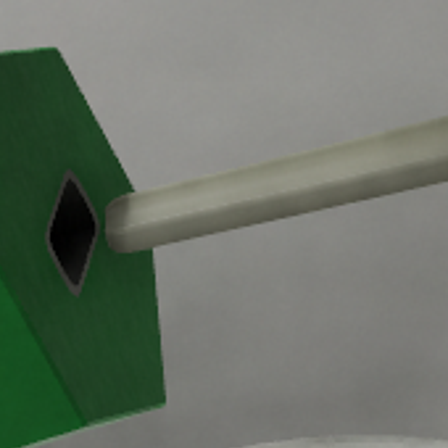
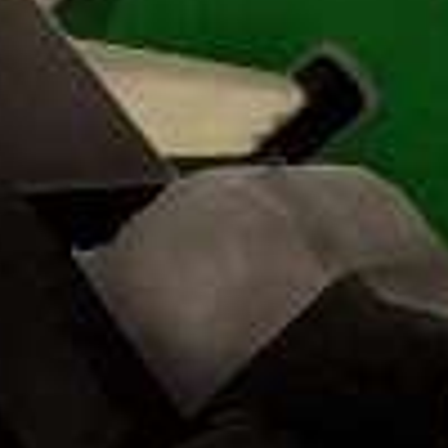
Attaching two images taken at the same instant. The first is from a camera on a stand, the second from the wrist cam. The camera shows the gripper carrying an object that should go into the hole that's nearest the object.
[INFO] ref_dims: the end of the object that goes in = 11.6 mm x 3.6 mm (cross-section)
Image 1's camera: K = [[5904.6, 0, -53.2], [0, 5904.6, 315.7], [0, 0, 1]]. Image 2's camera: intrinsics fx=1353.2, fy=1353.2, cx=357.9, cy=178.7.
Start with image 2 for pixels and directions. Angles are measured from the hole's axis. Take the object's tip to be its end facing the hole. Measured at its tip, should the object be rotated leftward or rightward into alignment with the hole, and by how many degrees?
Leftward, 15°
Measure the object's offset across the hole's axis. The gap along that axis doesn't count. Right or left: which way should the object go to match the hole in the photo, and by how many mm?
Right, 1.5 mm
